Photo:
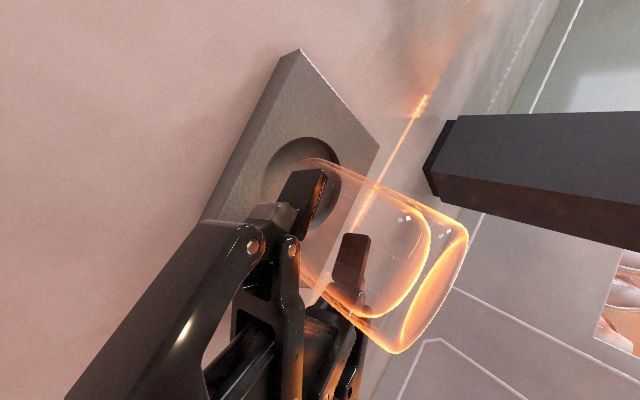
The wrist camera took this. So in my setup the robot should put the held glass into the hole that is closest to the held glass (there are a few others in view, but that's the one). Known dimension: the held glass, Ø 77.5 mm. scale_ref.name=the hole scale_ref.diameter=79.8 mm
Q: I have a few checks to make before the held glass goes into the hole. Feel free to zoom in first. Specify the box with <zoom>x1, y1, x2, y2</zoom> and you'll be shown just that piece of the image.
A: <zoom>130, 20, 480, 370</zoom>
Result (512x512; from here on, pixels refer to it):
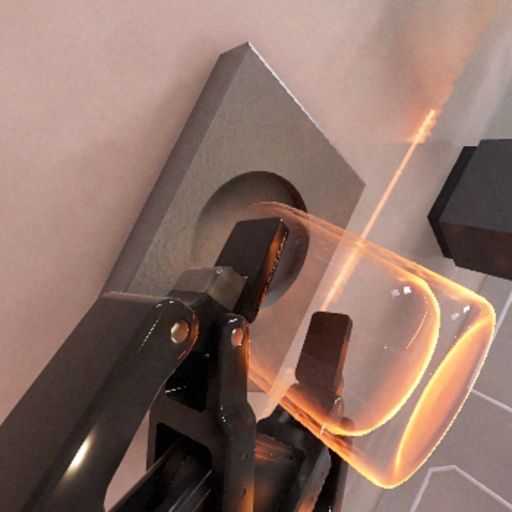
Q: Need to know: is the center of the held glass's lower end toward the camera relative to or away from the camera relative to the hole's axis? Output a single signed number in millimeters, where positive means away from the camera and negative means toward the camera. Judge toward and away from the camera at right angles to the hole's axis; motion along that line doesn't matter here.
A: -2.4
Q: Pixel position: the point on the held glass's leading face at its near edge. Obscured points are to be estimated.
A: (196, 253)
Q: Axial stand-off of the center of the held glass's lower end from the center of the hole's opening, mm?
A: 13.6 mm
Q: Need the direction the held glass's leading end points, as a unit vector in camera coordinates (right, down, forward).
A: [-0.62, -0.34, 0.71]
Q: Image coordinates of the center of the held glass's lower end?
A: (259, 277)
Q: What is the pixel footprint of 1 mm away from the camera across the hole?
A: 1.4
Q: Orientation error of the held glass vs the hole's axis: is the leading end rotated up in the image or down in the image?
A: up
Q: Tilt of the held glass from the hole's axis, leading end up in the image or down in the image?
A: up
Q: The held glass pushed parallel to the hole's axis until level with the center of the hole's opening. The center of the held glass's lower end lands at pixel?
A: (244, 270)
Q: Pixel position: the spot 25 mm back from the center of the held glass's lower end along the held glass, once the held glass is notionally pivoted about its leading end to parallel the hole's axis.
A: (293, 294)
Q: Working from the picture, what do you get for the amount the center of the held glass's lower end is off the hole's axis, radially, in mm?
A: 15.0 mm
